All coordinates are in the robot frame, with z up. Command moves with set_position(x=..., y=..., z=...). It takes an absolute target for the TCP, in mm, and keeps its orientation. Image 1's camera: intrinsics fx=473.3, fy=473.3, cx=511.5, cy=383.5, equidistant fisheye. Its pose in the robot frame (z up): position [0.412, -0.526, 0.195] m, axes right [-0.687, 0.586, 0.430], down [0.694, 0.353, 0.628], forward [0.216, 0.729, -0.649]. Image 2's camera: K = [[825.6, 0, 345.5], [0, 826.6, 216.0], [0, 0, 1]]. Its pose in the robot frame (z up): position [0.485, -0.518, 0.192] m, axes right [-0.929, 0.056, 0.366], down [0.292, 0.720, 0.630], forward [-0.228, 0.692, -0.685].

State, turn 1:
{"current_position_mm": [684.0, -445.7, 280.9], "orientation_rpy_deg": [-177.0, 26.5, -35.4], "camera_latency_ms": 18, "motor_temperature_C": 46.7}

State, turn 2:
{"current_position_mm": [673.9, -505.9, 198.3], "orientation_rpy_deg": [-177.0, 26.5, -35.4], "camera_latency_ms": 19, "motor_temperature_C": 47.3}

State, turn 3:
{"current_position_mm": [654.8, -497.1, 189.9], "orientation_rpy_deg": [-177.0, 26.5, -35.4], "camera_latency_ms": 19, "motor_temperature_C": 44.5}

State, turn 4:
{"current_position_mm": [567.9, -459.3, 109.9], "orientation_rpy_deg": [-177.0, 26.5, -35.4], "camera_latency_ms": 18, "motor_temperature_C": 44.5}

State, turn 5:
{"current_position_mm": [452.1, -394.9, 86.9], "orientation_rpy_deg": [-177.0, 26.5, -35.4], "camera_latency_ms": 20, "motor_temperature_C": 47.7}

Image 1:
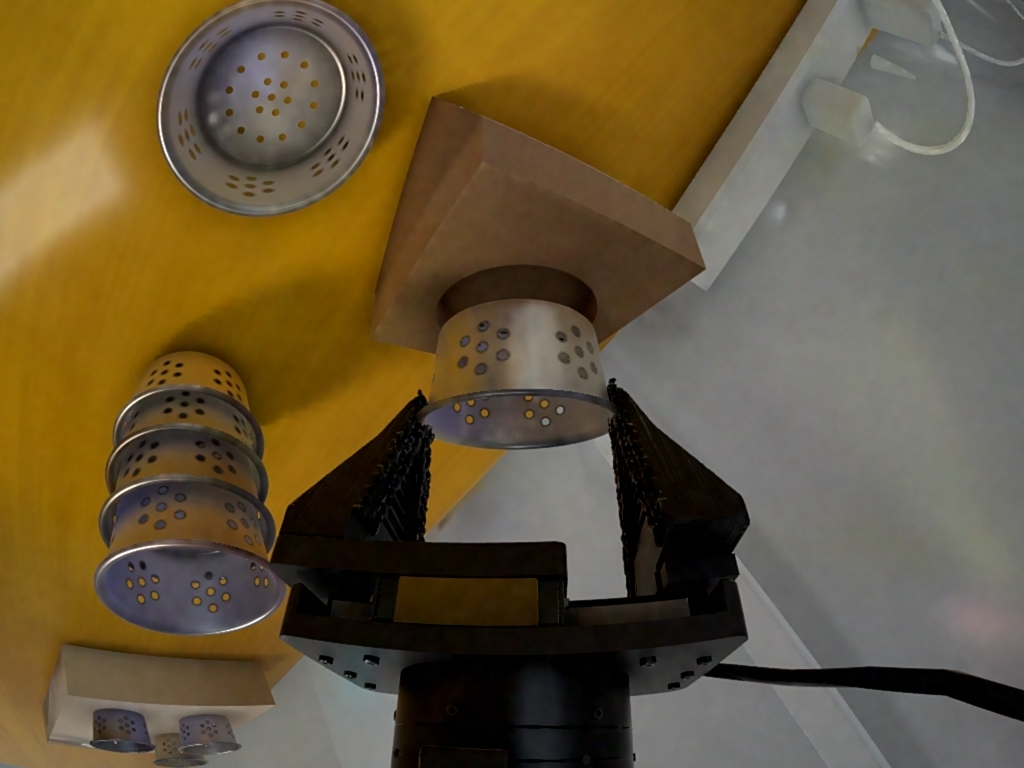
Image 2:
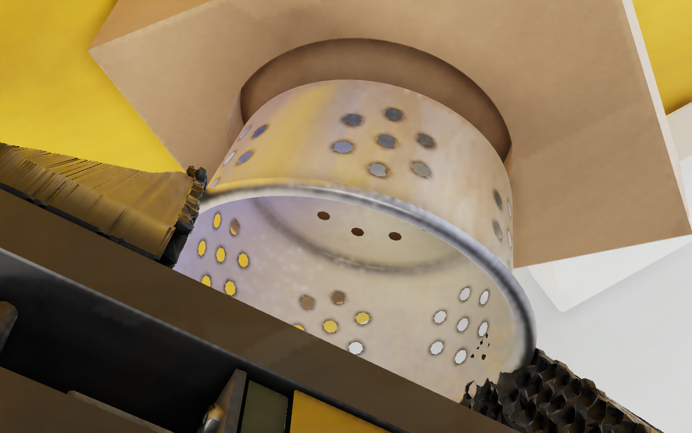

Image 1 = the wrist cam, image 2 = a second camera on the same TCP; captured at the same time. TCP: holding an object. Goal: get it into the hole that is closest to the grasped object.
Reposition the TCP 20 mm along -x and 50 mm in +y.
set_position(x=432.1, y=-344.9, z=86.9)
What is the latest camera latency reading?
20 ms
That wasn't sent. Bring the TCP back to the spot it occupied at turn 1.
set_position(x=684.0, y=-445.7, z=280.9)
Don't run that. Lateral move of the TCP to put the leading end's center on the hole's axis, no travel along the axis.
set_position(x=454.7, y=-389.5, z=85.1)
